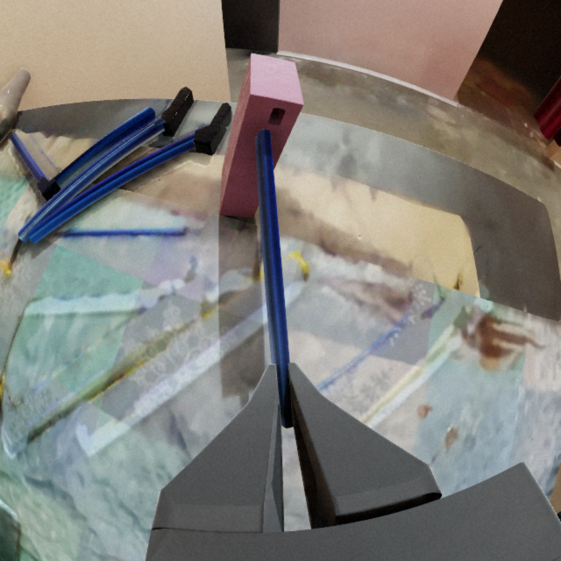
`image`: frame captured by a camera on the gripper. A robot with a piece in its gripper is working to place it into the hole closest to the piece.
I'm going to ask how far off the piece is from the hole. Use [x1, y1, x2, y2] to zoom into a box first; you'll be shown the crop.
[190, 100, 330, 240]
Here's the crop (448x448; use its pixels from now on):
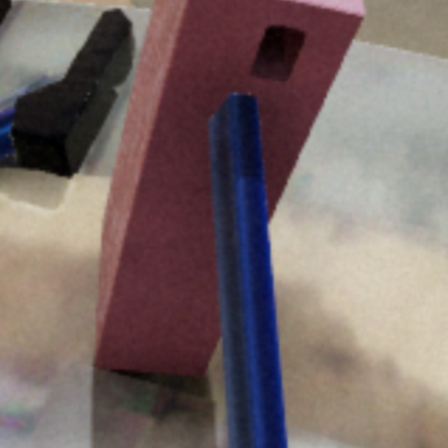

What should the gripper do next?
Swing the piece's rear end 14° toward the viewer, pivoting on its leading end. Twist it 9° anticlockwise, as seen from its rear end. Move the piece 6.9 mm to the right and 6.6 mm toward the viewer. Then guide it straight in.

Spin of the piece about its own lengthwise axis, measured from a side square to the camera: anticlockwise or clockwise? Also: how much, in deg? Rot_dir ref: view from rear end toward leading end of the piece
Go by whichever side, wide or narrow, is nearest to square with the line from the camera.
26° clockwise

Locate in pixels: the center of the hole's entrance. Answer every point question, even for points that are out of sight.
(277, 53)

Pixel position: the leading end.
(232, 109)

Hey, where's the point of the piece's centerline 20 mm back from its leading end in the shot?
(241, 227)

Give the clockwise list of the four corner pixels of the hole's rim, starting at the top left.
(268, 22), (308, 31), (287, 82), (248, 75)

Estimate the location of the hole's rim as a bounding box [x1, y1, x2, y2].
[248, 22, 308, 82]

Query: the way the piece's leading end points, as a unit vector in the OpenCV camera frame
[-0.08, -0.99, 0.10]

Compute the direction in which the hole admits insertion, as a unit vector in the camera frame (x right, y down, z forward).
[-0.06, -0.94, 0.34]

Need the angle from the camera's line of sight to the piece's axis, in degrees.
55

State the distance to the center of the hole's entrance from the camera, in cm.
13.9 cm

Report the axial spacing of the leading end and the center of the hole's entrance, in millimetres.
4.5

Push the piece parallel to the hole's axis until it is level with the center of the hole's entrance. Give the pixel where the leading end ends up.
(231, 90)

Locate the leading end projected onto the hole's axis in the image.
(279, 72)
